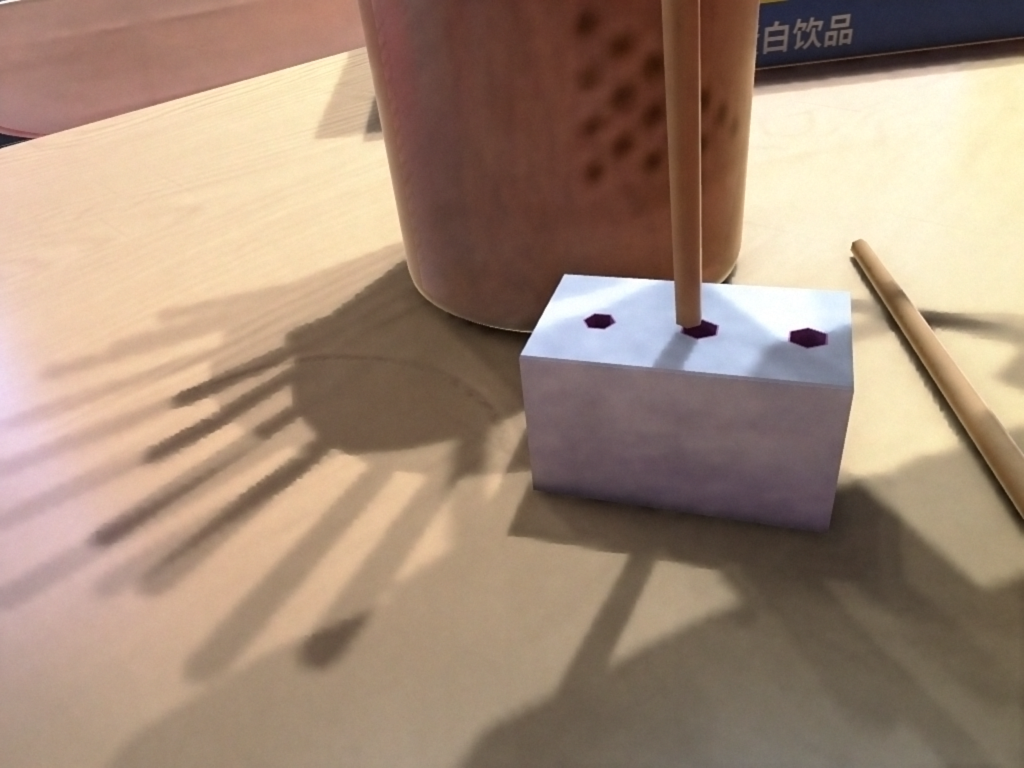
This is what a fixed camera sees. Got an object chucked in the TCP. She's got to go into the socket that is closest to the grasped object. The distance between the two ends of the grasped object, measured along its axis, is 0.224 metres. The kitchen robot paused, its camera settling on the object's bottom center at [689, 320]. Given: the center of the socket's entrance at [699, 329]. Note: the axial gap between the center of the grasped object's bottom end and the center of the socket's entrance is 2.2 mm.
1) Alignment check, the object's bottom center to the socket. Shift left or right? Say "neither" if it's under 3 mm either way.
neither
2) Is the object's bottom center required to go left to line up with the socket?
no
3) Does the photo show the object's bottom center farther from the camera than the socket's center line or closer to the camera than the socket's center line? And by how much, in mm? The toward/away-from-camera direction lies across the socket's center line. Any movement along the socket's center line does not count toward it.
closer, 0.9 mm
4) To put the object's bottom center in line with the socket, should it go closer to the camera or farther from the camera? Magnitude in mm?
farther, 0.9 mm
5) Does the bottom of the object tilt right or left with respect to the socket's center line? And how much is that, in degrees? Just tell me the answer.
right, 3 degrees
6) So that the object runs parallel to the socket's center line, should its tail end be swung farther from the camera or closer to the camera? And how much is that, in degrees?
farther, 4 degrees
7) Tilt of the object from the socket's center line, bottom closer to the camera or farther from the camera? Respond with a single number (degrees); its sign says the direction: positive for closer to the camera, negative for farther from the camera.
-4
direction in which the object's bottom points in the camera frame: [0.16, 0.78, 0.61]
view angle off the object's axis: 56 degrees
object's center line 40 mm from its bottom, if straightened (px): [697, 87]
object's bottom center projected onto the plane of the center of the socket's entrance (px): [688, 331]
